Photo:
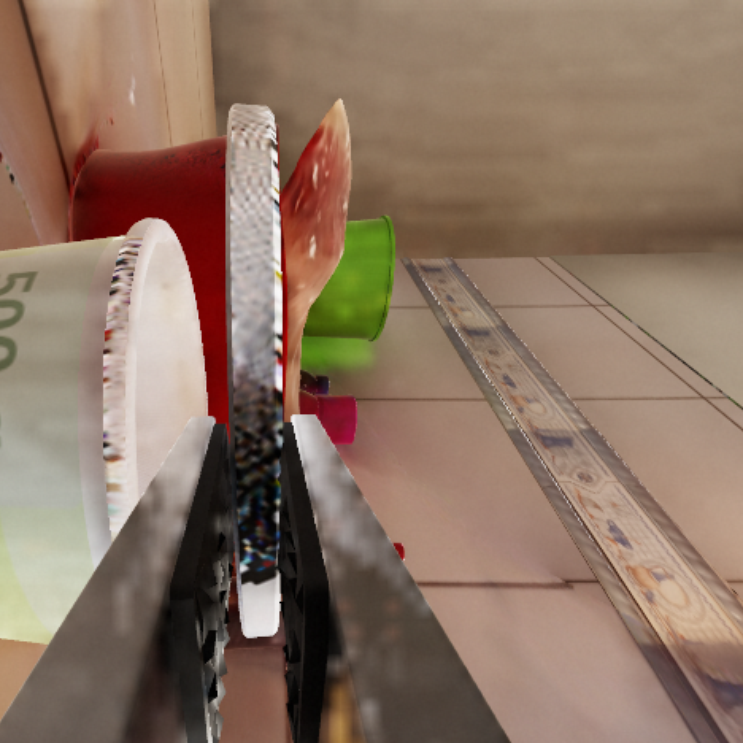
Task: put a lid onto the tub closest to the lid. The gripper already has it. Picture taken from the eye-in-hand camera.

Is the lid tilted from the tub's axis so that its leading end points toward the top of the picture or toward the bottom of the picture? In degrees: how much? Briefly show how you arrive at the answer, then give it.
Leading end at (243, 405)
10 mm back along its center line: (278, 404)
If it were straight, that would be at (278, 405)
The difference has a component of 0.3 px toward the top of the picture
At about 3.62 px/mm, that's 0.3 / 3.62 = 0.1 mm
Its tail end leans asin(0.1 / 10) = 1° that way, so its leading end points toward the bottom of the picture
=> down, 1°

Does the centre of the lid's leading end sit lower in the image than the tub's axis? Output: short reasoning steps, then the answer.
Leading end at (243, 405), tub at (188, 458)
Gap along the axis ≈ 17.2 mm
Pushed straight on, it lands at (183, 406)
Its miss has a component of 52.4 px toward the top of the picture
Scale that way ≈ 3.44 px/mm
Offset = 52.4 / 3.44 = 15.2 mm
=> no
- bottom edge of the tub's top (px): (195, 646)
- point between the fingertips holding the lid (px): (254, 485)
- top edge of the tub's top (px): (181, 239)
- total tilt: 1°
